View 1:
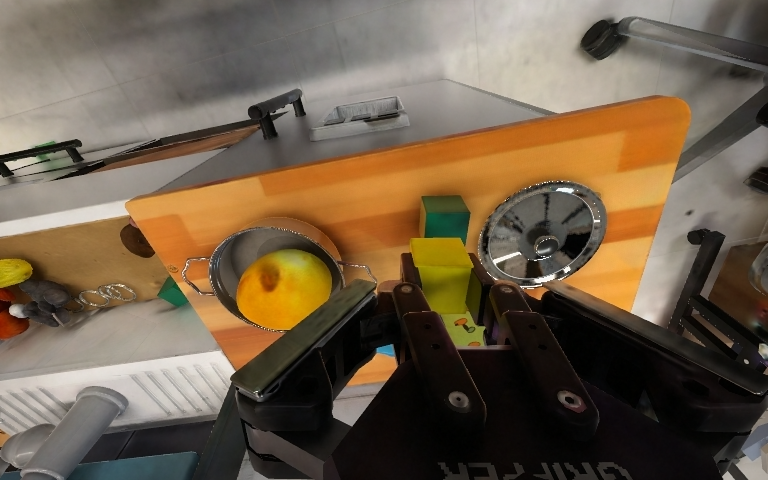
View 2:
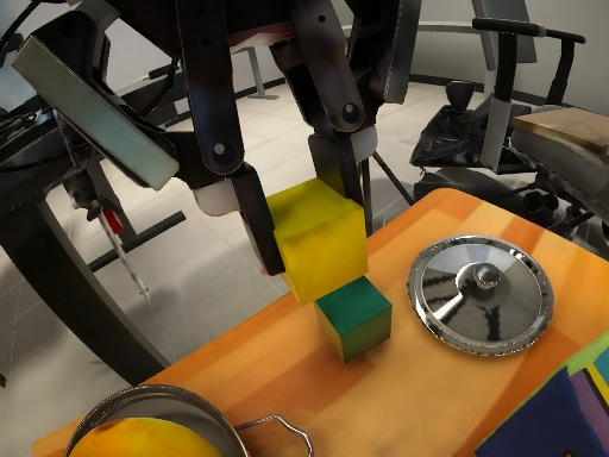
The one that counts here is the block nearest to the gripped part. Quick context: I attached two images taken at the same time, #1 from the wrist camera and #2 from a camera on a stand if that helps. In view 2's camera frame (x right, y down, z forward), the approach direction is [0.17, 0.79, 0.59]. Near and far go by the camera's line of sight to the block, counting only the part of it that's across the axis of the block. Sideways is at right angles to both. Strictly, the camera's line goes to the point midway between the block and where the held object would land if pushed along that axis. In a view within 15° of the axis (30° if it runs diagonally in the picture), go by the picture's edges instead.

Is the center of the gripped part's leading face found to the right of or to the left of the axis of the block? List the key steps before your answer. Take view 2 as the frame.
Leading end at (317, 266), block at (350, 299)
Gap along the axis ≈ 31.5 mm
Pushed straight on, it lands at (327, 313)
Its miss has a component of 25.6 px left
Scale that way ≈ 2.11 px/mm
Offset = 25.6 / 2.11 = 12.1 mm
Answer: Left
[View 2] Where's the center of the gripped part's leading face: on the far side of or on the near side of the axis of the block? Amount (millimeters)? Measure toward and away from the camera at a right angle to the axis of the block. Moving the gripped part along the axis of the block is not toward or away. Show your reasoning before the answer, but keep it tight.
View 2: leading end at (317, 266), block at (350, 299)
View 1: leading end at (433, 260), block at (446, 232)
Let g be the gap along the axis, d the offset away from view 2's camera, and s the offset to the right in view 2
s ≈ -12.1 mm
In view 2 it looks 14.4 mm out along the axis: 0.63 g + 0.78 d + 0.05 s = 14.4
In view 1 it looks 12.6 mm out along the axis: 0.53 g - 0.57 d + 0.63 s = 12.6
Solving: g = 31.5 mm, d = -6.2 mm
Answer: 6.2 mm to the near side
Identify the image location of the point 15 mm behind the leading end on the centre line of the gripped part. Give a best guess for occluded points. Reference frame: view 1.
(437, 275)
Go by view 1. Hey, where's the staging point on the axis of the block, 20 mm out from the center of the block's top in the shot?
(452, 248)
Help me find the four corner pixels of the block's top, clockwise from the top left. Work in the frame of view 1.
(426, 212), (471, 212), (465, 251), (423, 251)
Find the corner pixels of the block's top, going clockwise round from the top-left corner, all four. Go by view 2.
(309, 293), (359, 268), (394, 305), (340, 336)
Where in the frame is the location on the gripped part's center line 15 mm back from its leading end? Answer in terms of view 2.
(310, 236)
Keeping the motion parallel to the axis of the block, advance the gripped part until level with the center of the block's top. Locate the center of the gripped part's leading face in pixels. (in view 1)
(426, 233)
